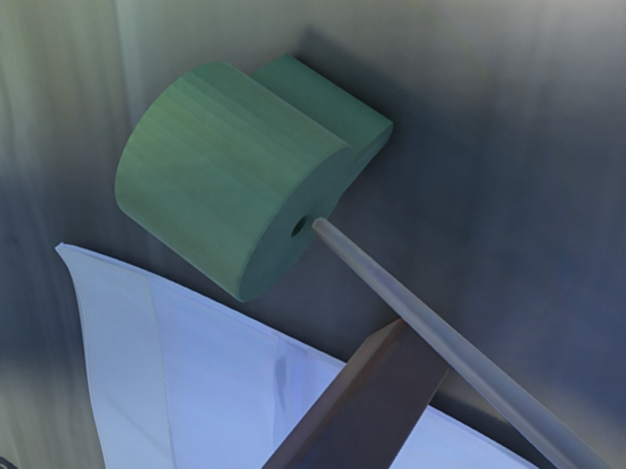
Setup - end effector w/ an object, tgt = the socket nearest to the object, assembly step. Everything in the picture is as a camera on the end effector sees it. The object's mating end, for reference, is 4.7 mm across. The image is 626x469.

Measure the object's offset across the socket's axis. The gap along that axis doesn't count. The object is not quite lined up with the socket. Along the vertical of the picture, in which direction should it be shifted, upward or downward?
Downward
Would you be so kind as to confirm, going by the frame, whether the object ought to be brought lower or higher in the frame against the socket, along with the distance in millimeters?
Lower, 3.1 mm
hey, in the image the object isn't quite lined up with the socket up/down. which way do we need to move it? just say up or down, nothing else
down
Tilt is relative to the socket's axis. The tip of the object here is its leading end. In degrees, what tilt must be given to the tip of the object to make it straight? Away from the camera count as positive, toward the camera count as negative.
-8°
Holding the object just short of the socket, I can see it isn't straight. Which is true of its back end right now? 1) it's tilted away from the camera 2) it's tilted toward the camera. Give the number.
2
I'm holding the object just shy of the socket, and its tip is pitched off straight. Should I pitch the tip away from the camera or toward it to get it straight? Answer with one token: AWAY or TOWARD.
TOWARD
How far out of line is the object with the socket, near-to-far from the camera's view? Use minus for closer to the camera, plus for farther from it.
+2.6 mm
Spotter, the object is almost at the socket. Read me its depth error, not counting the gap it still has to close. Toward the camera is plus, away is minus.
-2.6 mm
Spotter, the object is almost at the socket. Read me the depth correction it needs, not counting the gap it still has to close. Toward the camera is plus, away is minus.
+2.6 mm
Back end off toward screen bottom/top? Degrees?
Toward screen bottom, 6°
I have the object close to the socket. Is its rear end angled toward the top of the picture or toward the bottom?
Bottom
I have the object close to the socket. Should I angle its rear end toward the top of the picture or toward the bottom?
Top
